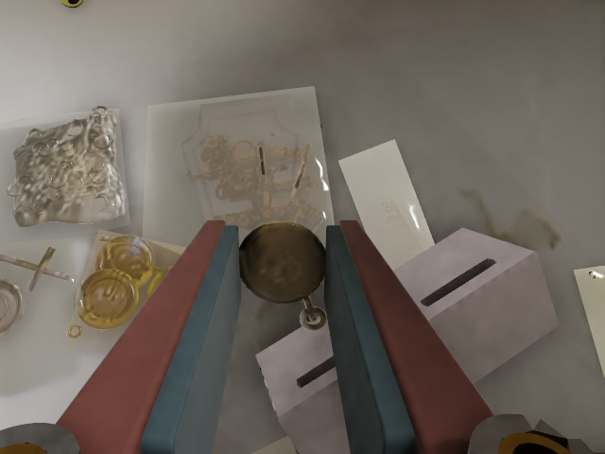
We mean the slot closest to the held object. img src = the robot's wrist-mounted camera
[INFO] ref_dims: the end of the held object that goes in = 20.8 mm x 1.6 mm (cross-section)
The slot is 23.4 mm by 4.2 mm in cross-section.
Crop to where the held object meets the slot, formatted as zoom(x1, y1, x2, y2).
zoom(180, 204, 430, 454)
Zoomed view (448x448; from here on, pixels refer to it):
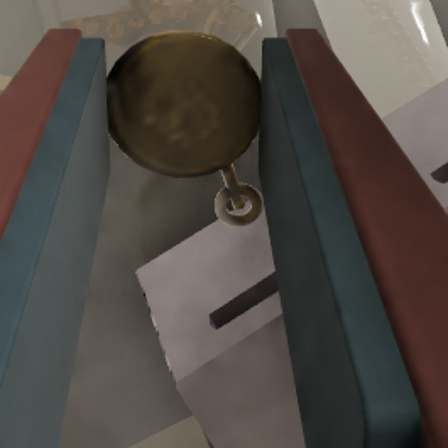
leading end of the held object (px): (248, 223)
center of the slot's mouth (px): (280, 278)
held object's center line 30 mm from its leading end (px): (151, 48)
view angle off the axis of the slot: 54 degrees
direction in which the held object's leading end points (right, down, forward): [0.42, 0.82, 0.38]
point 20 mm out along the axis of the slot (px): (219, 165)
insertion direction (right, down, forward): [0.43, 0.84, 0.32]
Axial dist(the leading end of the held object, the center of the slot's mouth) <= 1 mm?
no
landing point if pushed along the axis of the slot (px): (273, 268)
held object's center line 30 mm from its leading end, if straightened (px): (150, 43)
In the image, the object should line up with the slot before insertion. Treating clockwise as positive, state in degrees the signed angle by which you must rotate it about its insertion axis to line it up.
-17°
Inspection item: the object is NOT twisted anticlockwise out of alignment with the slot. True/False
True
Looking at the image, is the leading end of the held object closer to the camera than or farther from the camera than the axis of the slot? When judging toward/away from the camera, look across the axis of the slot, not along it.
farther
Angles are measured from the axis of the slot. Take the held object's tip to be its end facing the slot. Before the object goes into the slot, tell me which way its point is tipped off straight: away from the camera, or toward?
Away
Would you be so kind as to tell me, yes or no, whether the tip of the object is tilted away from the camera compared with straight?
Yes
